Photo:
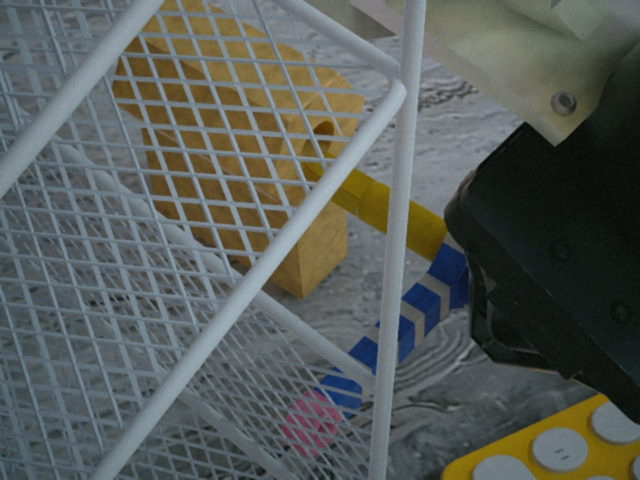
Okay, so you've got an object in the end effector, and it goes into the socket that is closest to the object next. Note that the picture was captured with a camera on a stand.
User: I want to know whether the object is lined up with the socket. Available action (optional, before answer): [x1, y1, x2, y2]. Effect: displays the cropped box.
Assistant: [260, 100, 420, 260]
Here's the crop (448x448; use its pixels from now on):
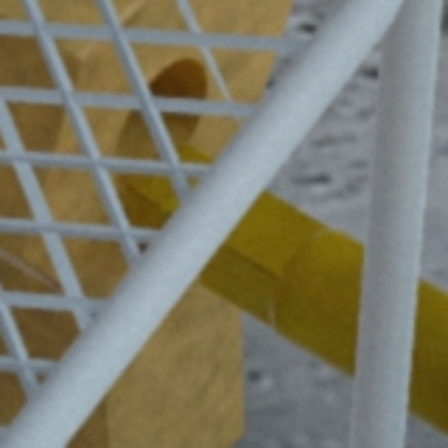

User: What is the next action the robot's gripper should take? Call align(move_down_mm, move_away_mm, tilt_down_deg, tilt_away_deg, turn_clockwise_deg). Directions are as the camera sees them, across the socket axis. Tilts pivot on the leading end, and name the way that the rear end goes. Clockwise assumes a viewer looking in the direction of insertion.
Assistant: align(-5.9, -3.3, -1, 0, 0)
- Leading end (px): (144, 185)
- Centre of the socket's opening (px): (160, 125)
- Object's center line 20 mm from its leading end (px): (302, 278)
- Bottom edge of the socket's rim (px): (123, 190)
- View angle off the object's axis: 64 deg
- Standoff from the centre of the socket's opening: 0.1 mm
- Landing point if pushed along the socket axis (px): (144, 184)
